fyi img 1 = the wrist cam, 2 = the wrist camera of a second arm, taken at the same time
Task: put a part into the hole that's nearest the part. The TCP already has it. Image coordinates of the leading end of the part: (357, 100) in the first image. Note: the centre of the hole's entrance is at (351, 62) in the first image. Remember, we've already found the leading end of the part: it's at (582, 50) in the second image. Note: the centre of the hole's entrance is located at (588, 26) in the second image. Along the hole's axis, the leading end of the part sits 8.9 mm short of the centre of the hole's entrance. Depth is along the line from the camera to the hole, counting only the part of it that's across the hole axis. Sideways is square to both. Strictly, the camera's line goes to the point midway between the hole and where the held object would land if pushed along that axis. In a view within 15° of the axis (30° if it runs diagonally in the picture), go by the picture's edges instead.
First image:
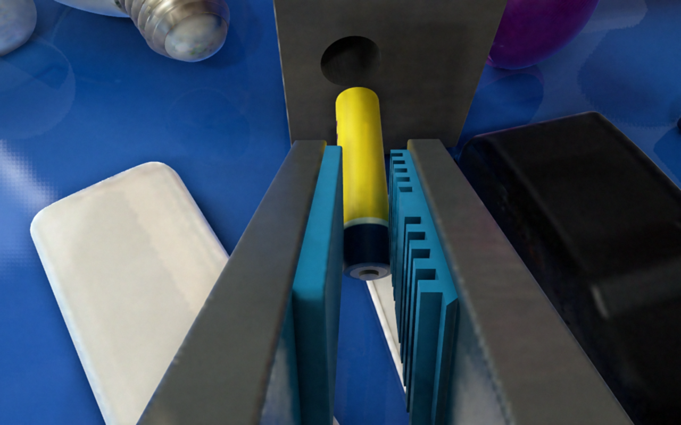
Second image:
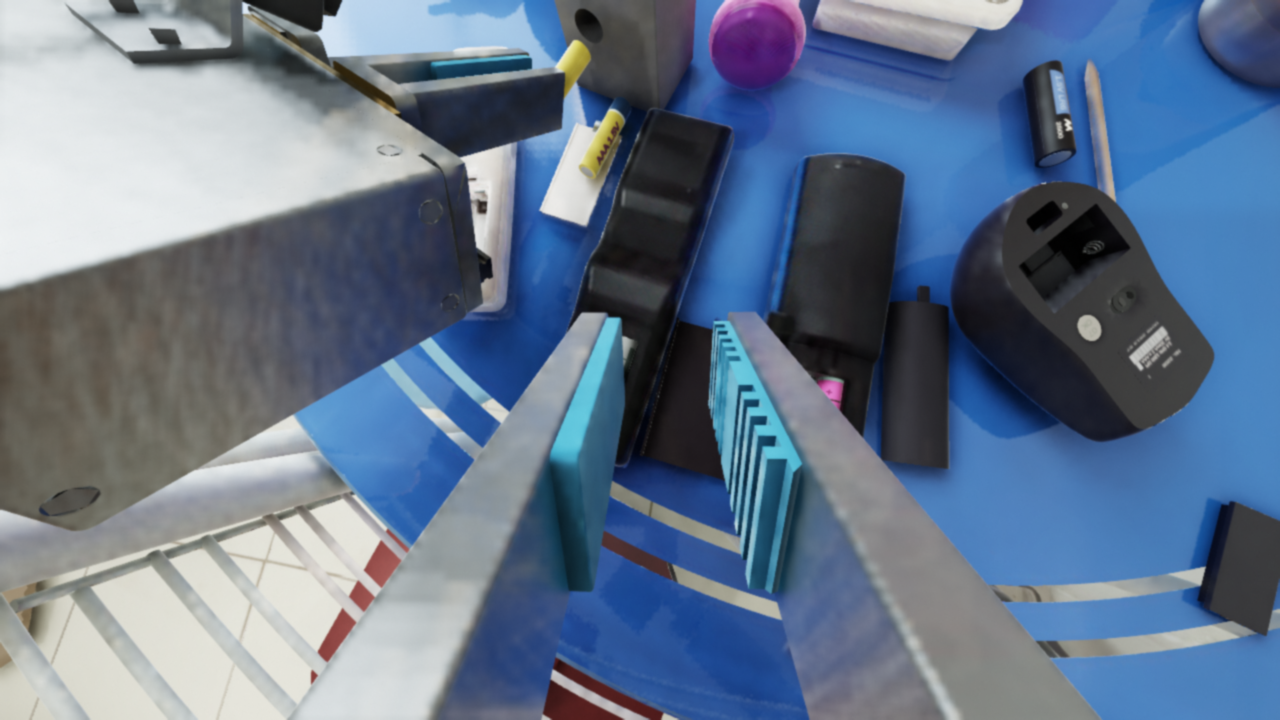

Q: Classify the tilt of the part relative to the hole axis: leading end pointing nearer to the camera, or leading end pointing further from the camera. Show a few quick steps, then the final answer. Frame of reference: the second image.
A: If it were straight, the part would be seen about 53° from end-on
It's seen about 61° from end-on
Its tail end leans 61 - 53 = 8° further from the camera, so its leading end points nearer to the camera
Answer: nearer

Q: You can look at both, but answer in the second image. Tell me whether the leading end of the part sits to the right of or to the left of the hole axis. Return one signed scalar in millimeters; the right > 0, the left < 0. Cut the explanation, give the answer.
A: +2.7

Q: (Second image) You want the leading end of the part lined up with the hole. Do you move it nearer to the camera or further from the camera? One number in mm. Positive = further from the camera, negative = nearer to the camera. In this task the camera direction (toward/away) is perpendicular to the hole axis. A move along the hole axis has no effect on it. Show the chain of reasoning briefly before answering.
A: The second image: leading end at (582, 50), hole at (588, 26)
The first image: leading end at (357, 100), hole at (351, 62)
Let g be the gap along the axis, d the offset away from the second image's camera, and s the offset to the right in the second image
s ≈ 2.7 mm
In the second image it looks 8.8 mm out along the axis: 0.78 g + 0.63 d = 8.8
In the first image it looks -0.7 mm across the axis (right is positive): -0.78 d + 0.62 s = -0.7
Solving: g = 8.8 mm, d = 3.0 mm
Answer: -3.0
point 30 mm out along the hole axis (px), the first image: (373, 158)
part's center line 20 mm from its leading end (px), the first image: (361, 171)
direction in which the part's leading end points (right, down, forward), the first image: [-0.03, -0.89, 0.46]
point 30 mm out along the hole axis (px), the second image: (557, 77)
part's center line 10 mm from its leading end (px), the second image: (570, 67)
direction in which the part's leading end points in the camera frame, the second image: [0.54, -0.84, 0.03]
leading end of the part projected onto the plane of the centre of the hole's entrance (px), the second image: (591, 35)
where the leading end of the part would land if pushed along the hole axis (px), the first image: (351, 75)
